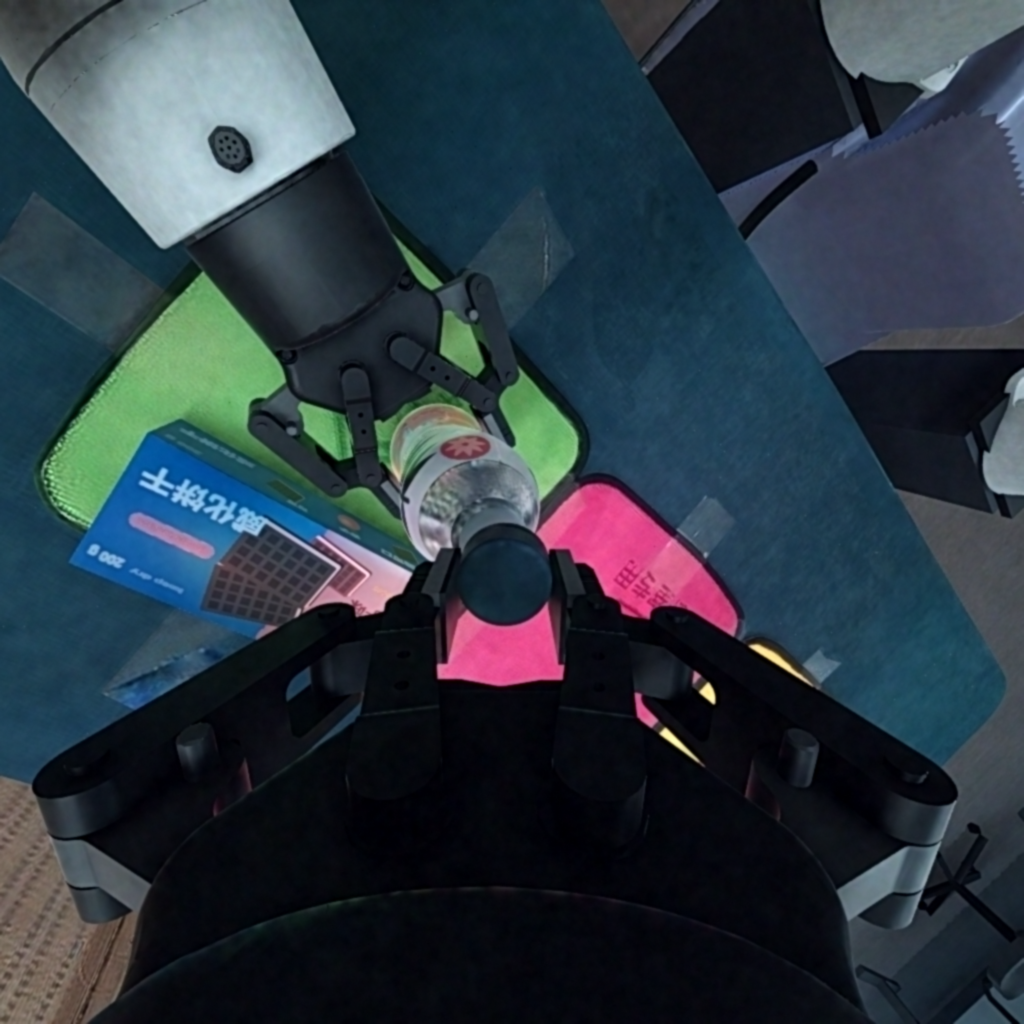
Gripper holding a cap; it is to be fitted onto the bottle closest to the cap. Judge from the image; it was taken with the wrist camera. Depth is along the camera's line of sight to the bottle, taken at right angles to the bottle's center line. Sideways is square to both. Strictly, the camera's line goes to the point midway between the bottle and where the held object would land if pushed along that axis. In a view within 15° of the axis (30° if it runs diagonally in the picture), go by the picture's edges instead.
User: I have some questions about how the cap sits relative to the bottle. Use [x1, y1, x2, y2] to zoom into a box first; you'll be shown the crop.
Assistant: [440, 520, 580, 660]
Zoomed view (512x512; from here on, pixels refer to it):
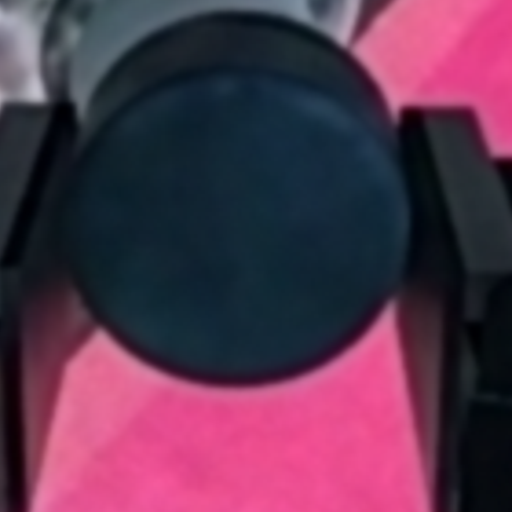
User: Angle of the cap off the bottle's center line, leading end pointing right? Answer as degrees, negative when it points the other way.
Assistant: +12
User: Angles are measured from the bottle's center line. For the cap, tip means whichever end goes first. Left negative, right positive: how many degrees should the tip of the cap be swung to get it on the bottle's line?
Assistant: -12°
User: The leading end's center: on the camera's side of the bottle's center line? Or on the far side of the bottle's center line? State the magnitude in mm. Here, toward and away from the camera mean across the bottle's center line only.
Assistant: 1 mm to the far side
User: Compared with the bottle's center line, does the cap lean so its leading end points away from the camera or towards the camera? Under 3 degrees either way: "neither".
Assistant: away
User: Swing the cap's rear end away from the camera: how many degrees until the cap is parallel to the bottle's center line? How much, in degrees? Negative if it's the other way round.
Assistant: +11
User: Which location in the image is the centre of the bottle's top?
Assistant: (227, 129)
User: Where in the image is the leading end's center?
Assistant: (238, 163)
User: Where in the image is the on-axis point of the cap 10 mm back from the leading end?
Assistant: (236, 204)
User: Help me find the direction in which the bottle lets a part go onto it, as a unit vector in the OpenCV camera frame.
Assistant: [-0.27, -0.31, 0.91]
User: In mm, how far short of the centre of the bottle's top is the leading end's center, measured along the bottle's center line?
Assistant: 5 mm
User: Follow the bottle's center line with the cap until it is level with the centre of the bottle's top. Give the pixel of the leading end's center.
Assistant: (225, 143)
